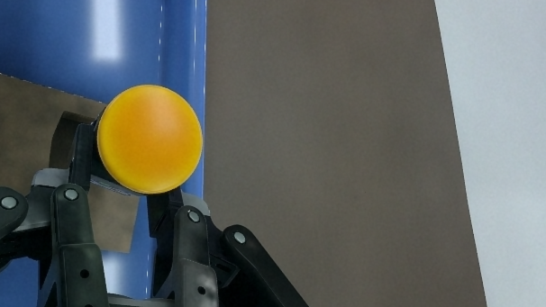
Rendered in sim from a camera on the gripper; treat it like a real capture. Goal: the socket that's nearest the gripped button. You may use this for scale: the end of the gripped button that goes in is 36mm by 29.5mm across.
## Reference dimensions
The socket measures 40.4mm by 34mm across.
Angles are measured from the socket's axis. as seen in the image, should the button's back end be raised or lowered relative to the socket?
it should be lowered.

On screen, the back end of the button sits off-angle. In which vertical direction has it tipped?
Up

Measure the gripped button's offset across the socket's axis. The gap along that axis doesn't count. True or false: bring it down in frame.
False

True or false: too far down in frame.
True

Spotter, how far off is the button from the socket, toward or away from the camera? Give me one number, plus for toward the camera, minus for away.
-4 mm

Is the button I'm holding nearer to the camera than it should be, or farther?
It's farther than it should be.

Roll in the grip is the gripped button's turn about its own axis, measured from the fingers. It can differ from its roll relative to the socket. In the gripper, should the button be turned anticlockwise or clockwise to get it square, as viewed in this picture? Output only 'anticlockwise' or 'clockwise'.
anticlockwise

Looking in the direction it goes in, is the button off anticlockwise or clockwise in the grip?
clockwise

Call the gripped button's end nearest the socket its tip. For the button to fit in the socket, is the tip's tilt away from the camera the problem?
Yes

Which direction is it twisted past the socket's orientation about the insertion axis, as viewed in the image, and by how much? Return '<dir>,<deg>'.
clockwise,10

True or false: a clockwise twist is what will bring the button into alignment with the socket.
False

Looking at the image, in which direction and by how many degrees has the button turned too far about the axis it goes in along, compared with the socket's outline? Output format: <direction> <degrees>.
clockwise 10
